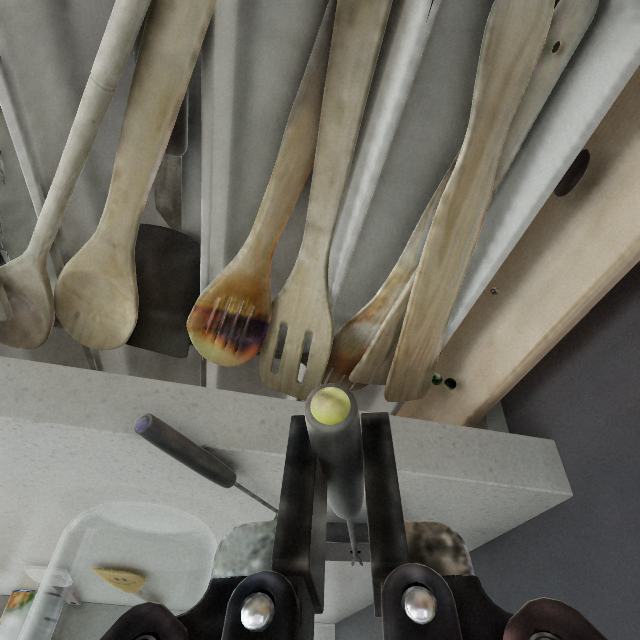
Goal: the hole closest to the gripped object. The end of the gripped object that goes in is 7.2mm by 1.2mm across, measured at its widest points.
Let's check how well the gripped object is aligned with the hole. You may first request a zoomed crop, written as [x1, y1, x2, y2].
[300, 500, 400, 600]
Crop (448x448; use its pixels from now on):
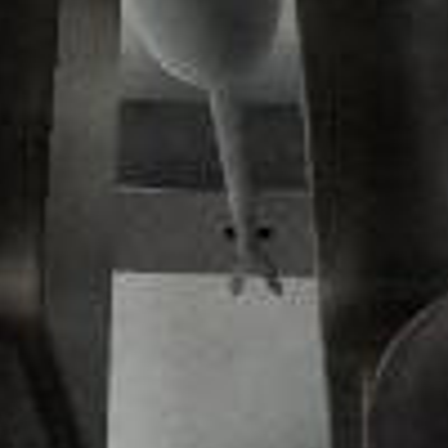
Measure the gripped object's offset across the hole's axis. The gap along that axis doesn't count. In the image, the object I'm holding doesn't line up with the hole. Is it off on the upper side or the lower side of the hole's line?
lower
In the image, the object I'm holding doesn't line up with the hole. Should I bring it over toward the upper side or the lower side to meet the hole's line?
upper
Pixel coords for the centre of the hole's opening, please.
[247, 234]
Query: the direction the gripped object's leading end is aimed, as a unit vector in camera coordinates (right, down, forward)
[0.09, 0.60, 0.80]
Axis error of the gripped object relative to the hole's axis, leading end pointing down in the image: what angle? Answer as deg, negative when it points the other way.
10
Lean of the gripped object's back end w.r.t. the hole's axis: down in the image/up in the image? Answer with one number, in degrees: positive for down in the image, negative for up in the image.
-10
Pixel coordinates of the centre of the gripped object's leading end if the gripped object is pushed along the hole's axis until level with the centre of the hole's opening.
[257, 285]
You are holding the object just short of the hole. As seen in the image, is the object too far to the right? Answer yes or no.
Yes
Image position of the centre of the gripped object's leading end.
[257, 292]
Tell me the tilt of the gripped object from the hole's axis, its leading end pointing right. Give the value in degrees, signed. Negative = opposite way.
1
